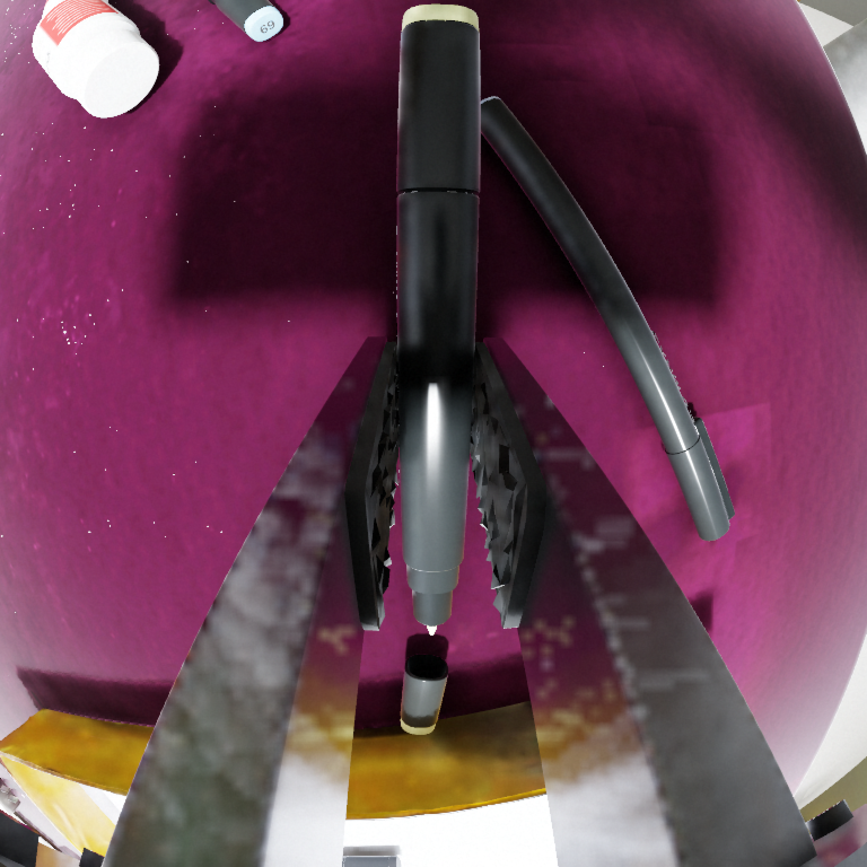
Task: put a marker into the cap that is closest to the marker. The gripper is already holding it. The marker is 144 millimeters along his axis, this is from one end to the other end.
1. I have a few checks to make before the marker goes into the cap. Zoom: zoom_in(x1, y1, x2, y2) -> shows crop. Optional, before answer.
zoom_in(280, 460, 550, 730)
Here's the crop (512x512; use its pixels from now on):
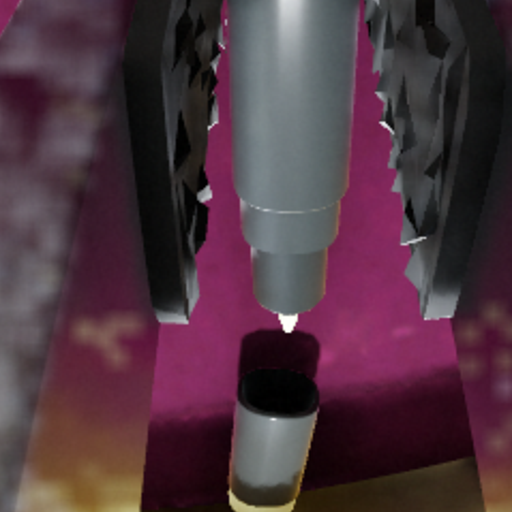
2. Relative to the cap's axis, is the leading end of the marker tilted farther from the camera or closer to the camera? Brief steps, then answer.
If it were straight, the marker would be seen about 55° from end-on
It's seen about 41° from end-on
Its rear end leans 55 - 41 = 14° closer to the camera, so its leading end points farther from the camera
=> farther
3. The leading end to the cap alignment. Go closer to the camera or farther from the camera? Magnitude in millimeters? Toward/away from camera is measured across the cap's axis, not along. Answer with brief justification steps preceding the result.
Leading end at (288, 329), cap at (279, 390)
Gap along the axis ≈ 17.4 mm
Pushed straight in, it lands at (274, 416)
Its miss has a component of 26.0 px closer to the camera
Scale that way ≈ 3.84 px/mm
Offset = 26.0 / 3.84 = 6.8 mm
=> 6.8 mm farther
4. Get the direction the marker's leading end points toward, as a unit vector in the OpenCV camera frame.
[-0.01, 0.92, 0.39]
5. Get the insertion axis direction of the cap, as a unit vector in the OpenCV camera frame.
[-0.12, 0.98, 0.16]
